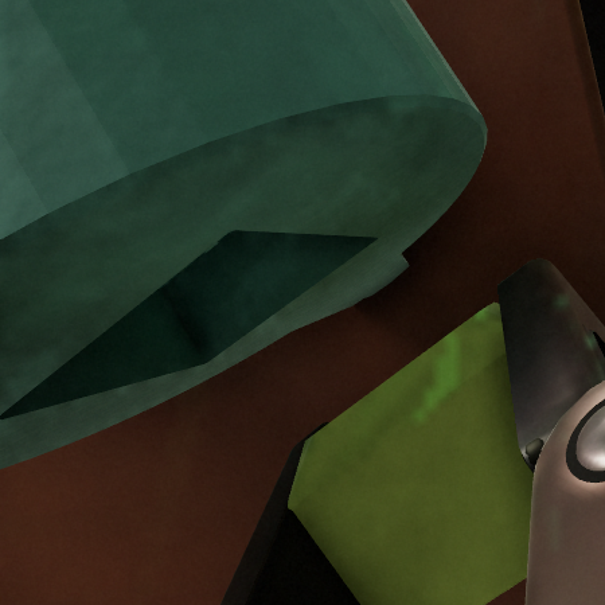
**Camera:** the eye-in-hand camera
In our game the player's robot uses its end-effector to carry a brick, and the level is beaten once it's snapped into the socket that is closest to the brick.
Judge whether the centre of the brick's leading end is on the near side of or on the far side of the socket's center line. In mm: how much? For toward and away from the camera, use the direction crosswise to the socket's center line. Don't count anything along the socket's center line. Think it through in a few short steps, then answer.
Leading end at (408, 365), socket at (215, 315)
Gap along the axis ≈ 17.7 mm
Pushed straight in, it lands at (335, 248)
Its miss has a component of 0.5 px to the far side
Scale that way ≈ 1.94 px/mm
Offset = 0.5 / 1.94 = 0.3 mm
So: Far side, 0.3 mm
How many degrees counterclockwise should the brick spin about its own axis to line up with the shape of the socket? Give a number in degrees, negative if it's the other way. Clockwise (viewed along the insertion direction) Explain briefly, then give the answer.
Across its leading end, its midline runs from (324, 427) to (496, 299)
Matched to the socket, that would run from (329, 423) to (494, 301)
So it's rolled about 7° clockwise
So: 7
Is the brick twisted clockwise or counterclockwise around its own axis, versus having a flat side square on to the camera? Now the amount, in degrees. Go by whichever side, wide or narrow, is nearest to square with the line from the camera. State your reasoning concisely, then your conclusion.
Across its leading end, its midline runs from (324, 427) to (496, 299)
Square to the camera, that would run from (318, 431) to (495, 300)
So it's rolled about 14° counterclockwise
So: Counterclockwise, 14 degrees
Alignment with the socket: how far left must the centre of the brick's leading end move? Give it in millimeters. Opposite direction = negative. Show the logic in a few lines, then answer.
Leading end at (408, 365), socket at (215, 315)
Gap along the axis ≈ 17.7 mm
Pushed straight in, it lands at (335, 248)
Its miss has a component of 137.9 px right
Scale that way ≈ 8.08 px/mm
Offset = 137.9 / 8.08 = 17.1 mm
So: 17.1
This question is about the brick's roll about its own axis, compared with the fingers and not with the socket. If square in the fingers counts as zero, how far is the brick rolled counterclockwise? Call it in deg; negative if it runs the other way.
-7
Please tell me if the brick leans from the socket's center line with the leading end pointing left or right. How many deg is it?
Left, 5 degrees
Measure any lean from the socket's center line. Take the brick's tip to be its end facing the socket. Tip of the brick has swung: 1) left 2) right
1
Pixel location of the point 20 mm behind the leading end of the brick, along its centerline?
(503, 496)
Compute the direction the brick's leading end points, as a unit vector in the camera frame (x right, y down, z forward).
[-0.59, -0.80, 0.07]
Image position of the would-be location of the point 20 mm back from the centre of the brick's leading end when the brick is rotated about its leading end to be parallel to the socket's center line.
(493, 503)
